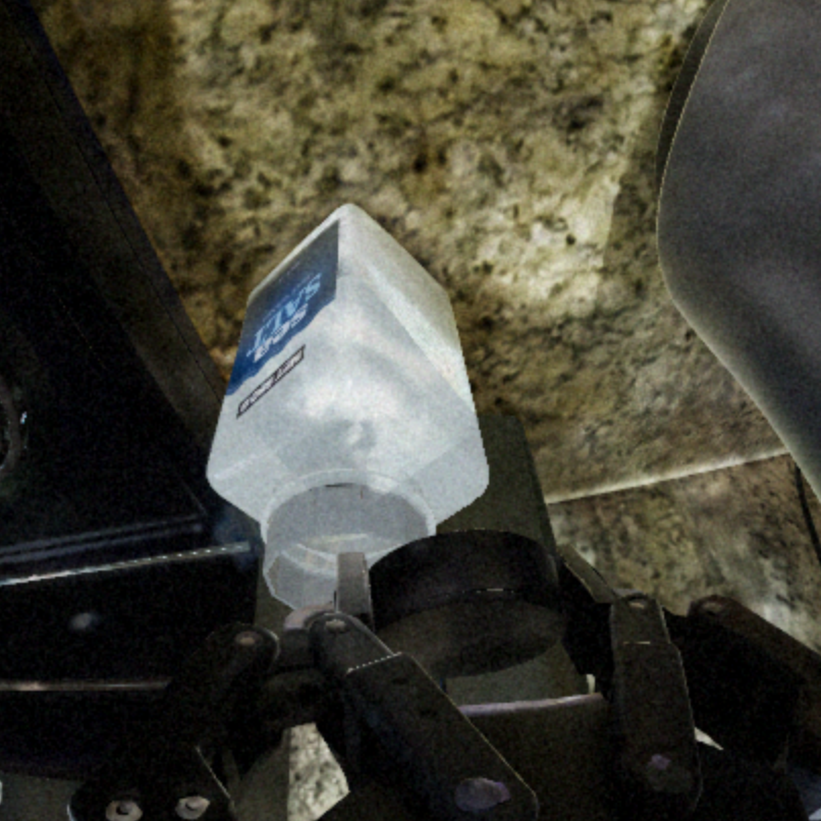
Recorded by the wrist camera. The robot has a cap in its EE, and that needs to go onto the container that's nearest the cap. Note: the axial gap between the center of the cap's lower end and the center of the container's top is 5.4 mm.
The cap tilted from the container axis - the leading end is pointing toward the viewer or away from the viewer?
toward
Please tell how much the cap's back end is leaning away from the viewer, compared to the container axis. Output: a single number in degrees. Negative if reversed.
4.1
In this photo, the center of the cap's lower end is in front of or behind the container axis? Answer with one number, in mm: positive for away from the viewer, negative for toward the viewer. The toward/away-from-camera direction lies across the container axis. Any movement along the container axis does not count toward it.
-4
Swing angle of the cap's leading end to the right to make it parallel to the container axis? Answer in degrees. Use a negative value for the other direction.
0.4
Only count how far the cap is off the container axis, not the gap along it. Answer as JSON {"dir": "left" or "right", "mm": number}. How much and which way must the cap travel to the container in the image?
{"dir": "left", "mm": 32}
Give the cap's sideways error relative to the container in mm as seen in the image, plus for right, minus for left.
+32 mm
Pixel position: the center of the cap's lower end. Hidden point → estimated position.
(459, 582)
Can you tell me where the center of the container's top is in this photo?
(347, 581)
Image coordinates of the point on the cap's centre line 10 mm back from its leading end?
(463, 615)
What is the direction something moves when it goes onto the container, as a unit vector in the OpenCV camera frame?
[0.04, -0.74, 0.67]
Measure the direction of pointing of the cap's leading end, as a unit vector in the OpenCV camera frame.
[0.02, -0.78, 0.62]
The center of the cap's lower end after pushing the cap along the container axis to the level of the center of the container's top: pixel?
(457, 566)
